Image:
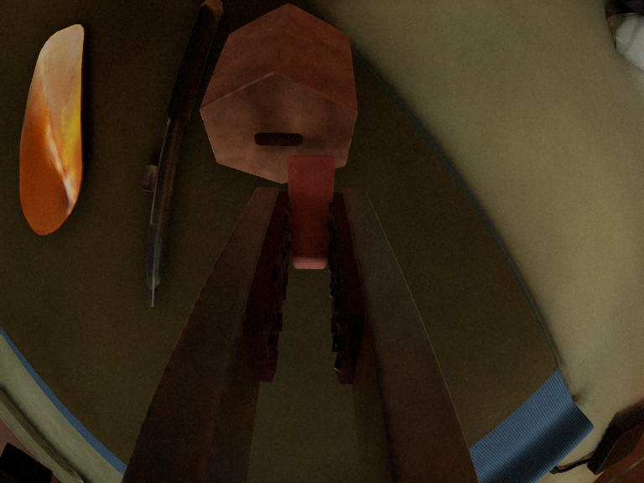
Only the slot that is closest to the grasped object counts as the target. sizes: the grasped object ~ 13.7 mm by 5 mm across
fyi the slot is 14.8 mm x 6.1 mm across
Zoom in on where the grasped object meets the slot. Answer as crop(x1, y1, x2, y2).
crop(220, 100, 430, 310)
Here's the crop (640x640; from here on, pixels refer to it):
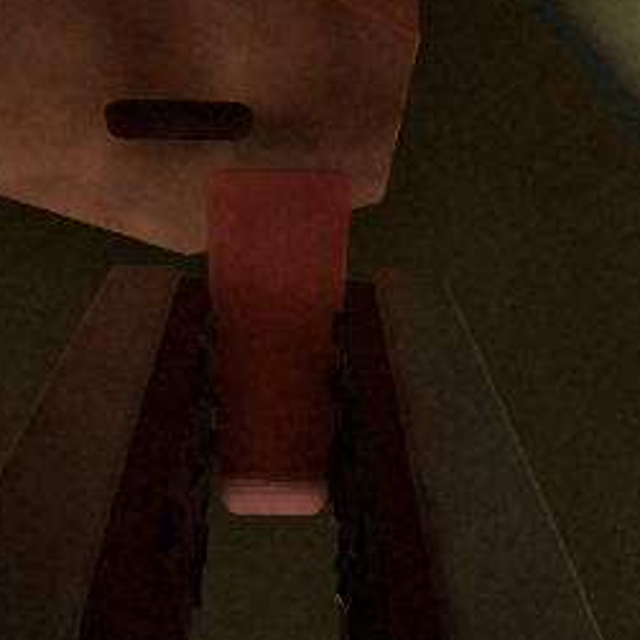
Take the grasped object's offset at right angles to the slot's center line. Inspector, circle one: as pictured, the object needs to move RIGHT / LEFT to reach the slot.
Left
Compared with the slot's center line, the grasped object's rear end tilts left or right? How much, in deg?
0.4 deg left
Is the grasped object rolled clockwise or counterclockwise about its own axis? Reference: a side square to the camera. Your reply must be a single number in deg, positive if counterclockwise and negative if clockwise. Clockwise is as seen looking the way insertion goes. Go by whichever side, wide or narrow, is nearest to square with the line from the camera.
+0.5
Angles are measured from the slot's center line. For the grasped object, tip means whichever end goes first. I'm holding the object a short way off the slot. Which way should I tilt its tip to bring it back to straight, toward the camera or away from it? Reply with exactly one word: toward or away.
toward
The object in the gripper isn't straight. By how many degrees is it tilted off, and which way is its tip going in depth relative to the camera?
8.7°, tip away from the camera
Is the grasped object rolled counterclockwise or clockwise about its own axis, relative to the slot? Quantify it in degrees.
2.4 deg counterclockwise
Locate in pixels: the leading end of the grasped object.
(279, 181)
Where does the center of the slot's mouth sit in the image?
(179, 120)
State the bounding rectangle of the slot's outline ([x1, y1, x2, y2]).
[104, 99, 253, 141]
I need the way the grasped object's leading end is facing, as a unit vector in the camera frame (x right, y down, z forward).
[-0.01, -0.86, 0.51]
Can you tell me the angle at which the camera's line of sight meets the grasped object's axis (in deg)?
43.8
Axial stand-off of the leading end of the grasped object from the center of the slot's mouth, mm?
7.8 mm
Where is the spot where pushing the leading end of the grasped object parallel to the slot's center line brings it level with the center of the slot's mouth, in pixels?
(280, 119)
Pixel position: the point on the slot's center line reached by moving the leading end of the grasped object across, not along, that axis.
(172, 181)
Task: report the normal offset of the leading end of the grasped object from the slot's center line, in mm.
10.2
